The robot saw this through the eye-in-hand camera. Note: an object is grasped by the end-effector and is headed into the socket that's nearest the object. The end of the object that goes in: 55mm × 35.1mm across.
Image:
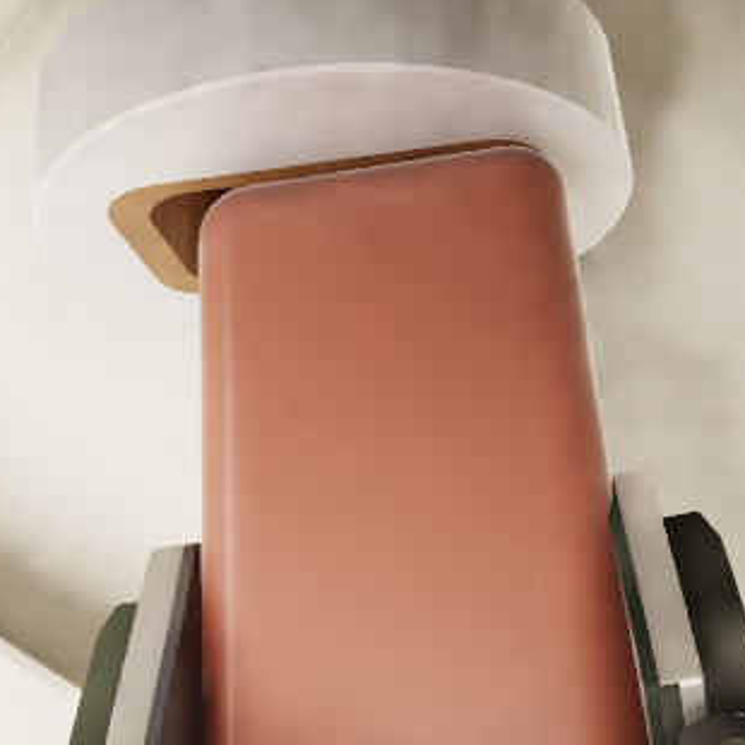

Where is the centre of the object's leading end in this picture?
(389, 198)

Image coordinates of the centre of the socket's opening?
(340, 225)

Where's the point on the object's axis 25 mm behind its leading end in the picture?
(402, 350)

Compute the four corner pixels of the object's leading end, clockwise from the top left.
(213, 183), (533, 133), (548, 211), (266, 253)

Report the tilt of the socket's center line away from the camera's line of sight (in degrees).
65

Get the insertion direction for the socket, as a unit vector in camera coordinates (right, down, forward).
[-0.10, -0.88, 0.46]

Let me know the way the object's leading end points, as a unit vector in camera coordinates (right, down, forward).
[-0.09, -0.89, 0.45]

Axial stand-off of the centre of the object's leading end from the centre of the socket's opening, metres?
0.002 m

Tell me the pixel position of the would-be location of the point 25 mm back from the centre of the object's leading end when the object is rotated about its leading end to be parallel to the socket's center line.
(403, 349)

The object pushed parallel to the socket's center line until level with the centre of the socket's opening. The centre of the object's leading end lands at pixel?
(388, 184)

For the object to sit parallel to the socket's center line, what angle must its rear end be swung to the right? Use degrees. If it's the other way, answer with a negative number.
0

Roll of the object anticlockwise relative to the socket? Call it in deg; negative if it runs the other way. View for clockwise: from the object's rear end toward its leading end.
+3

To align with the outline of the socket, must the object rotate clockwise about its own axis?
Yes

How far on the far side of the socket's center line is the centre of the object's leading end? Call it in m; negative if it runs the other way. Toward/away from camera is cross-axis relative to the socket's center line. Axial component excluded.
-0.014

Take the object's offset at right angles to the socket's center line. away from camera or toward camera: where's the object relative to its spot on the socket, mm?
toward camera, 14 mm

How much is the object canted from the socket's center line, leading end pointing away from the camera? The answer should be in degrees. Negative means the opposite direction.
-1

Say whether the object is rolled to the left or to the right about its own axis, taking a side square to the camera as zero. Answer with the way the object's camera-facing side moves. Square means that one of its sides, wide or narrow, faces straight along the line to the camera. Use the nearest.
Left

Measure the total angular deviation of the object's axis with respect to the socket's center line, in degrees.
1

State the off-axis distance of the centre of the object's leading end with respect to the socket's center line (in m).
0.016
